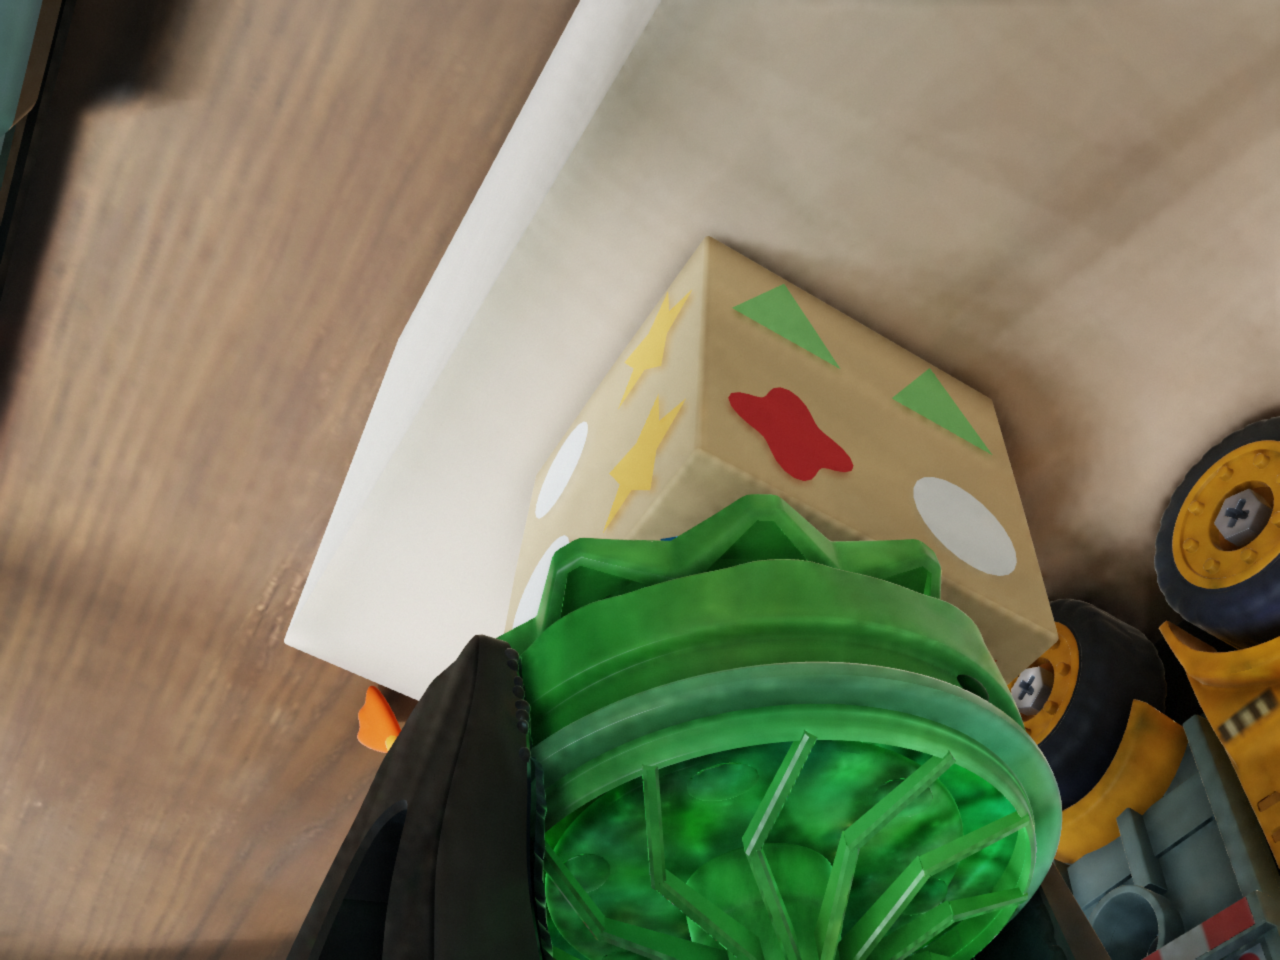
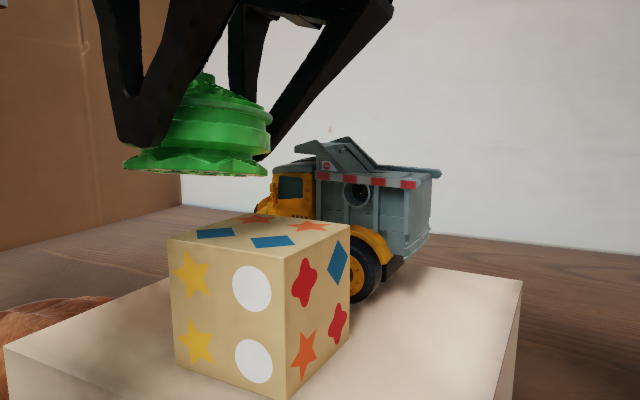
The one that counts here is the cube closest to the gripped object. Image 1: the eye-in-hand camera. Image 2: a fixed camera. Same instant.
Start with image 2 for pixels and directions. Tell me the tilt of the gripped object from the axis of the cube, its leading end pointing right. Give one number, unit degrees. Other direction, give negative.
-4

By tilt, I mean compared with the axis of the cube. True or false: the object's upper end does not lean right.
false

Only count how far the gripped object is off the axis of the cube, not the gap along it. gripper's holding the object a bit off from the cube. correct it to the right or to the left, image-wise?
to the right

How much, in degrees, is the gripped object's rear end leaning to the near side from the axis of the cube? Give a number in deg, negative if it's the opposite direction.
-9

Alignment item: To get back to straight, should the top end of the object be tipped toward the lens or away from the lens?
The top end should be tipped 9° toward the lens.

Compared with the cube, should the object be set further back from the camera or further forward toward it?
Further back
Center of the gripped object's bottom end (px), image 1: (718, 688)
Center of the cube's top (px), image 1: (761, 683)
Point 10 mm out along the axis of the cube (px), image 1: (762, 749)
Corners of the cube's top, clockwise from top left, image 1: (695, 450), (1066, 644), (811, 862), (482, 719)
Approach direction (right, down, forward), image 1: [0.06, -0.61, 0.79]
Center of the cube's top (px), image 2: (263, 229)
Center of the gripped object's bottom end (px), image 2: (197, 173)
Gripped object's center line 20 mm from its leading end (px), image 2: (199, 116)
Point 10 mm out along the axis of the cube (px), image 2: (262, 202)
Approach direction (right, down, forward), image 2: [0.00, 0.98, 0.19]
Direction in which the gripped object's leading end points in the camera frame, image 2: [-0.04, 1.00, 0.01]
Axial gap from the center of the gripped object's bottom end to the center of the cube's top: 22 mm
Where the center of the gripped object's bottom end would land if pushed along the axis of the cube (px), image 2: (200, 233)
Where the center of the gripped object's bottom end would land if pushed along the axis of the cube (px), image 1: (721, 539)
